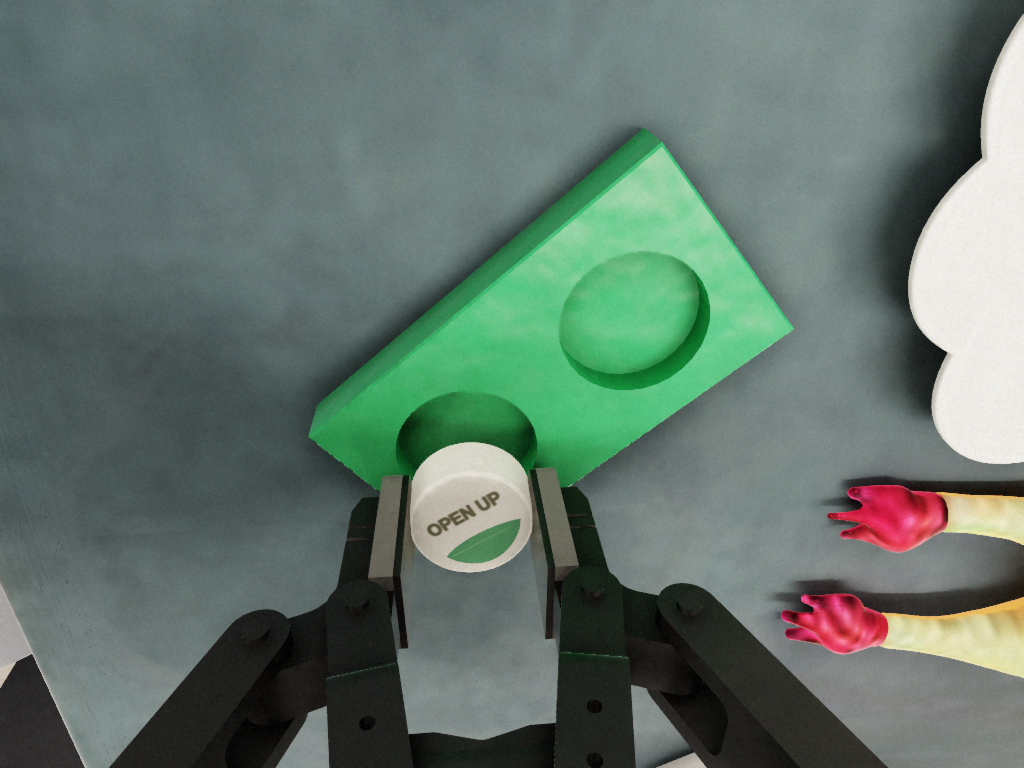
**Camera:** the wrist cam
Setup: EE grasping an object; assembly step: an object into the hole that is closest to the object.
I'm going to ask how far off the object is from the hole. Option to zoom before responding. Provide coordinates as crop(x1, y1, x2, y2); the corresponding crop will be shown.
crop(360, 340, 630, 610)
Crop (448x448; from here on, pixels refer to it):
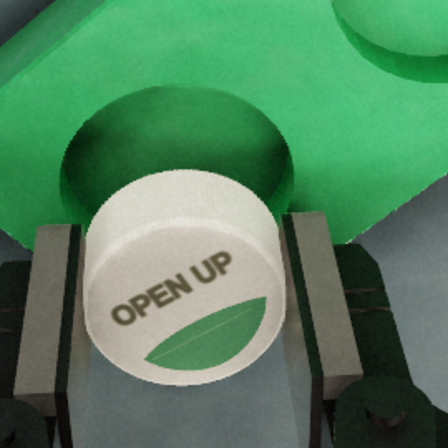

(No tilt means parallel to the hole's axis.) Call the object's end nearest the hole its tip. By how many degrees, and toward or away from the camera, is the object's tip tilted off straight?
4 degrees, away from the camera.

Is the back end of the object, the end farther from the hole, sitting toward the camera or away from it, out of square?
Toward the camera

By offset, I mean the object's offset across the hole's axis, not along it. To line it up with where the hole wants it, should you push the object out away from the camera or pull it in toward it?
Pull in

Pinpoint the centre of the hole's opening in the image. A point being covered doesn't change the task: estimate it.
[177, 184]

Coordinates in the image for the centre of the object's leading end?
[183, 253]

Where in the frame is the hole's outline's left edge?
[59, 191]

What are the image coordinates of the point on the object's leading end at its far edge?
[187, 332]

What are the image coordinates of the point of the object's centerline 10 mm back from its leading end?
[184, 292]

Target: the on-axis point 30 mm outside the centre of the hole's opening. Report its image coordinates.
[184, 315]

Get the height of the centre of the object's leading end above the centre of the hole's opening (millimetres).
3

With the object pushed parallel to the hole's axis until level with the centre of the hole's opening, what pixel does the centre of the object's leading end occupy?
[182, 241]

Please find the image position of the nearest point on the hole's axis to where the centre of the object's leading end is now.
[178, 196]

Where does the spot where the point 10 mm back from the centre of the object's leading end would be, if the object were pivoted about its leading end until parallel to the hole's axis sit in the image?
[185, 295]

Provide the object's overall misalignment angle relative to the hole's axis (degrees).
4
